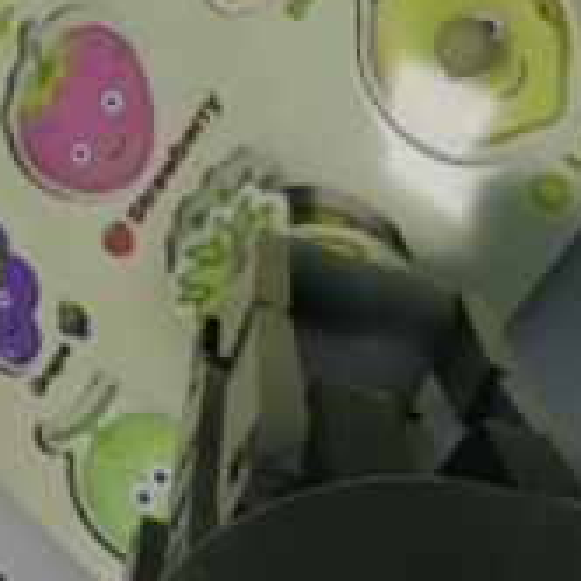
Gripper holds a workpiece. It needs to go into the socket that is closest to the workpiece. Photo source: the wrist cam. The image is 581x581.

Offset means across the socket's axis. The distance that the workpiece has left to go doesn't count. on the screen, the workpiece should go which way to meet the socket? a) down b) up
b
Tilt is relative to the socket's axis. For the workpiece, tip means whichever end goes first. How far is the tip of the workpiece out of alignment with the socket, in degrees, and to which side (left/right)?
3 degrees, left
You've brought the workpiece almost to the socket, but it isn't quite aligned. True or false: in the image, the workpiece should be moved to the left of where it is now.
True
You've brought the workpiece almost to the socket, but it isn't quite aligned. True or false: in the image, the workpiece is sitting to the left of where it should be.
False
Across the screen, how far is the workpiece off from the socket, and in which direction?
5.5 mm to the right
